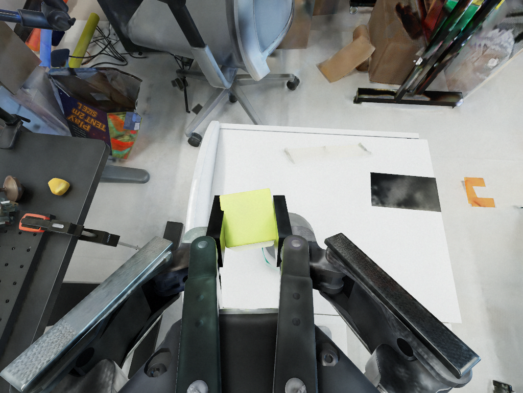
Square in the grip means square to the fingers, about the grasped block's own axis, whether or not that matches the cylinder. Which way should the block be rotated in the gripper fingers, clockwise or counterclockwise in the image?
Clockwise
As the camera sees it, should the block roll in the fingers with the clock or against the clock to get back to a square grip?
with the clock
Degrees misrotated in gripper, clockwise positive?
-8°
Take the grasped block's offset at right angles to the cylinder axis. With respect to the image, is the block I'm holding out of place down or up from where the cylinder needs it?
up
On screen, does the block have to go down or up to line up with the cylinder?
Down
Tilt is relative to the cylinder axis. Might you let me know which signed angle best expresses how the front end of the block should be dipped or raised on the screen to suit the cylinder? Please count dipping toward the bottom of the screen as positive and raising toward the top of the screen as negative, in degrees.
+5°
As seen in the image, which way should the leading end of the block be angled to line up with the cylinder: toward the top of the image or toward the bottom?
bottom
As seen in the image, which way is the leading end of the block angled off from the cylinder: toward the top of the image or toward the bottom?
top
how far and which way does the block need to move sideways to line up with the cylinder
30.7 mm right
